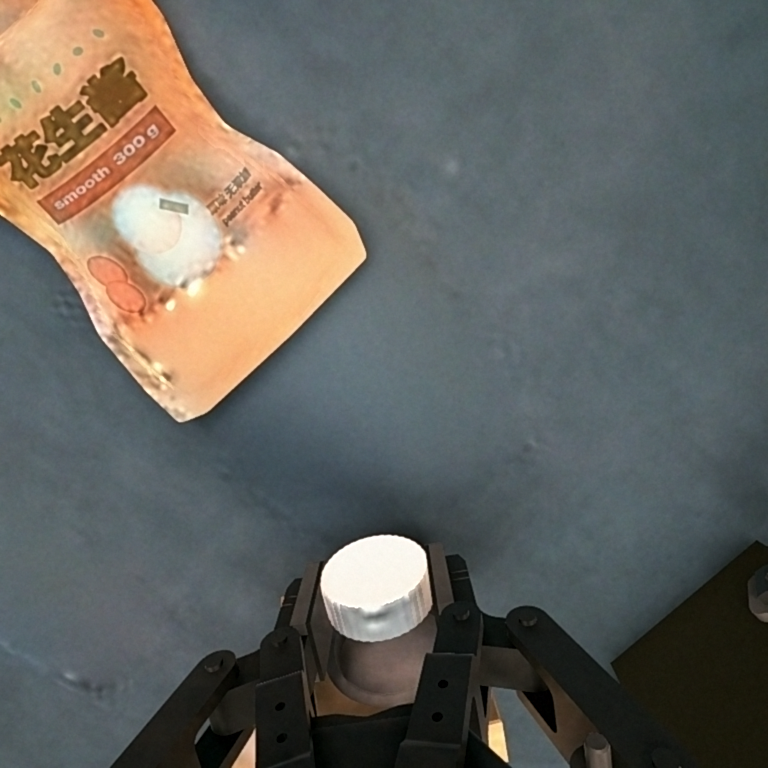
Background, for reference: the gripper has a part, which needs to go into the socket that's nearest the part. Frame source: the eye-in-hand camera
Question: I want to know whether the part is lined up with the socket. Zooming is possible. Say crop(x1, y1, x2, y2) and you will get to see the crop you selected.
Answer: crop(230, 520, 470, 760)
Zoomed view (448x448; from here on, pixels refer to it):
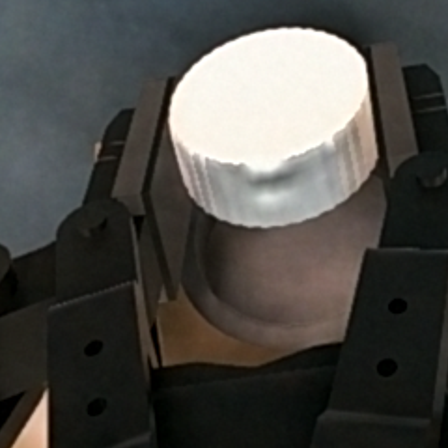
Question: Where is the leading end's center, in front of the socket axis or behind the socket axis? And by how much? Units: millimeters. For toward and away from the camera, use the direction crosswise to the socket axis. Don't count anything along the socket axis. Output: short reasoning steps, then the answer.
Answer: Leading end at (281, 147), socket at (299, 220)
Gap along the axis ≈ 17.0 mm
Pushed straight in, it lands at (298, 206)
Its miss has a component of 13.6 px away from the viewer
Scale that way ≈ 4.28 px/mm
Offset = 13.6 / 4.28 = 3.2 mm
=> 3.2 mm behind
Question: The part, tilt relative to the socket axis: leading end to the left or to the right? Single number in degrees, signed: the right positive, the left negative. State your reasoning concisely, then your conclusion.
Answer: Leading end at (281, 147)
10 mm back along its center line: (272, 106)
If it were straight, that would be at (271, 111)
The difference has a component of 2.3 px to the right
At about 5.3 px/mm, that's 2.3 / 5.3 = 0.4 mm
Its back end leans asin(0.4 / 10) = 2° that way, so its leading end points to the left
=> -2
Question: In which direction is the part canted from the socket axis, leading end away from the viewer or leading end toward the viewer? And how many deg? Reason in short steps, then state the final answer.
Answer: Leading end at (281, 147)
10 mm back along its center line: (272, 106)
If it were straight, that would be at (271, 111)
The difference has a component of 5.4 px away from the viewer
At about 4.01 px/mm, that's 5.4 / 4.01 = 1.3 mm
Its back end leans asin(1.3 / 10) = 7° that way, so its leading end points toward the viewer
=> 7° toward
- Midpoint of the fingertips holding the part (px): (278, 116)
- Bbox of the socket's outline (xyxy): [194, 132, 405, 325]
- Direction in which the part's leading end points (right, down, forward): [0.18, 0.93, 0.32]
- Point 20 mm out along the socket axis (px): (279, 150)
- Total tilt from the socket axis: 8°
